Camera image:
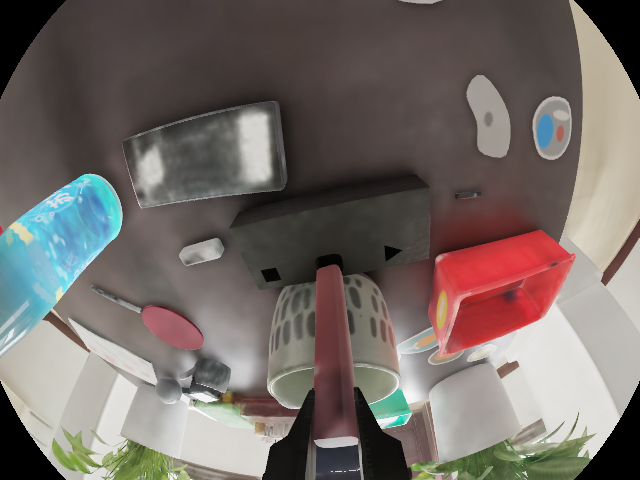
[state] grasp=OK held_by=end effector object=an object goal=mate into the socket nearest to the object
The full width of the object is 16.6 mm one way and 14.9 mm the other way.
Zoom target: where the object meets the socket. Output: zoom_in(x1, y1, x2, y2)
zoom_in(270, 200, 400, 330)
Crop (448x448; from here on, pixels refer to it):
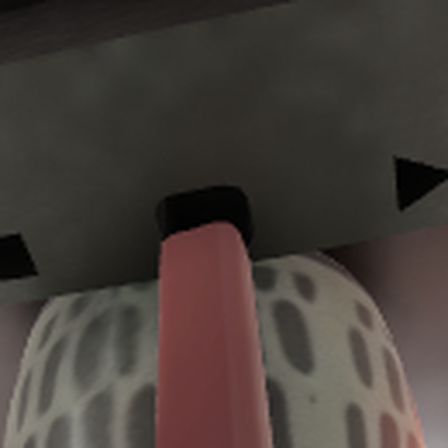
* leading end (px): (205, 257)
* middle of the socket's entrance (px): (205, 223)
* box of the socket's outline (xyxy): [155, 185, 254, 258]
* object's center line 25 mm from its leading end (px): (209, 337)
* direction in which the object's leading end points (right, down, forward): [0.00, -0.45, 0.89]
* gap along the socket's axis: 2.3 mm
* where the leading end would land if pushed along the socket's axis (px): (204, 250)
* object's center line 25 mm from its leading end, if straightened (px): (210, 348)
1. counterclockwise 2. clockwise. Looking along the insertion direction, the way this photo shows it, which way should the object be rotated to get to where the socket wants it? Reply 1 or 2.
2
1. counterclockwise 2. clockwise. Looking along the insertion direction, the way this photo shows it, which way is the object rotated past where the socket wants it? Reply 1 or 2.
1
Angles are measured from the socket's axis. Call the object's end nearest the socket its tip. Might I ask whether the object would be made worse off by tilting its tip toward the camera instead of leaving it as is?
No
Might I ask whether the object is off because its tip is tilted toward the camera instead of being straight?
No
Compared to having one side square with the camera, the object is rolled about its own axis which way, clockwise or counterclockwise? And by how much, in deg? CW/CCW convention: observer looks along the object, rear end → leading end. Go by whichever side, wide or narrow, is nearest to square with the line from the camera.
counterclockwise, 15.5°
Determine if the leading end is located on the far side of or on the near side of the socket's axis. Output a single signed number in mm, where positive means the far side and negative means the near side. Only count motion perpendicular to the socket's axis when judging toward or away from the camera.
7.1
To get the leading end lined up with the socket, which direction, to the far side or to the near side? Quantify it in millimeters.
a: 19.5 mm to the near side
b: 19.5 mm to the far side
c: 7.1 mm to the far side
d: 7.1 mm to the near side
d
